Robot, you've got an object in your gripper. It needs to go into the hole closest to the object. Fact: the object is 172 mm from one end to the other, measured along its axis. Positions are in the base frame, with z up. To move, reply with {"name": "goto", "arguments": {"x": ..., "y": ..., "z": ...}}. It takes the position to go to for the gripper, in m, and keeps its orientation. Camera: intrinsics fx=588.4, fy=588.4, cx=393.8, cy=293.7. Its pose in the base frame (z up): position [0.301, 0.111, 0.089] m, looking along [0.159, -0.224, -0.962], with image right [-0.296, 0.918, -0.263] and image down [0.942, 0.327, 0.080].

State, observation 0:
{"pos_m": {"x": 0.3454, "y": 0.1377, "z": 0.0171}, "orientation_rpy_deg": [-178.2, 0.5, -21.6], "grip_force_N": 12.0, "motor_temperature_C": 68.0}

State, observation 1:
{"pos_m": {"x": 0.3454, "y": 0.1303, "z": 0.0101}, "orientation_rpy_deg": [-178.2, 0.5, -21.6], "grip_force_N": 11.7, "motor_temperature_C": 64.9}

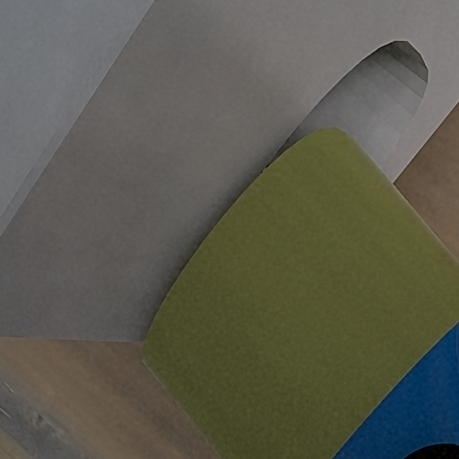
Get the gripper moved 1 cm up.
{"name": "goto", "arguments": {"x": 0.3454, "y": 0.1303, "z": 0.0201}}
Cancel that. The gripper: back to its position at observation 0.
{"name": "goto", "arguments": {"x": 0.3454, "y": 0.1377, "z": 0.0171}}
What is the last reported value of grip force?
11.7 N
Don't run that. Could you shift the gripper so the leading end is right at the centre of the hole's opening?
{"name": "goto", "arguments": {"x": 0.3282, "y": 0.1342, "z": 0.0018}}
